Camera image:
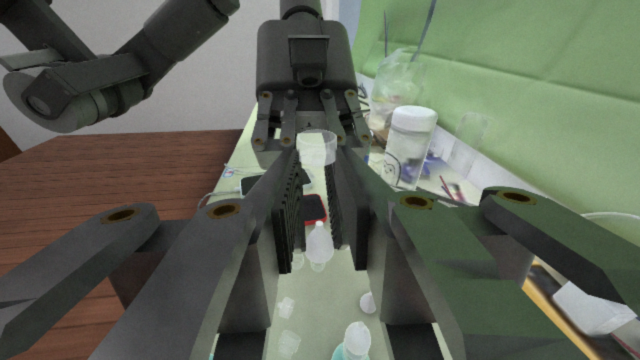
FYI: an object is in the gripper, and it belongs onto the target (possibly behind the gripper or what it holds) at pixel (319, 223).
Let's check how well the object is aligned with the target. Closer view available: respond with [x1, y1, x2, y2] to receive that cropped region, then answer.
[240, 90, 400, 250]
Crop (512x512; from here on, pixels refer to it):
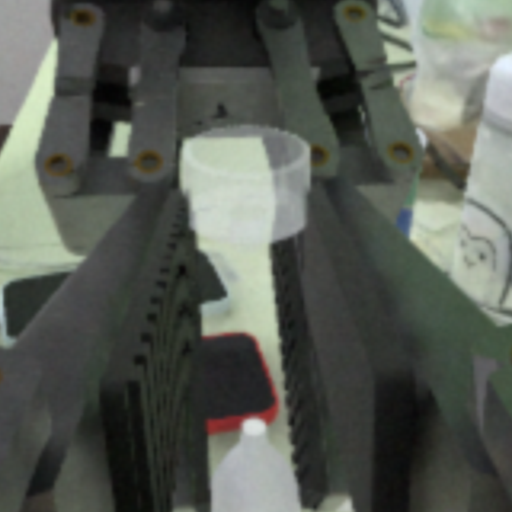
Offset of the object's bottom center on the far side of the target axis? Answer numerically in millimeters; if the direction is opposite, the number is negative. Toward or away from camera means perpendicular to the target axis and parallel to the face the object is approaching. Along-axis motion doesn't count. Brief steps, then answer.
Bottom at (247, 244), target at (254, 426)
Gap along the axis ≈ 38.0 mm
Pushed straight on, it lands at (247, 412)
Its miss has a component of 14.0 px to the far side
Scale that way ≈ 3.73 px/mm
Offset = 14.0 / 3.73 = 3.8 mm
=> 3.8
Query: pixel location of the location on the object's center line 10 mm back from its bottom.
(246, 189)
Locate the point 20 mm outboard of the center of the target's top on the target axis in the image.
(255, 344)
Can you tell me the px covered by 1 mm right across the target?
5.3
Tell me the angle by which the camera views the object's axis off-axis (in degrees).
59
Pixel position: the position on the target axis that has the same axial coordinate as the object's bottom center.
(255, 256)
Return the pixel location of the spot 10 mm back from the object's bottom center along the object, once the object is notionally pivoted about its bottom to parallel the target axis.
(247, 189)
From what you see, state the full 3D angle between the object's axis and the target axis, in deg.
1
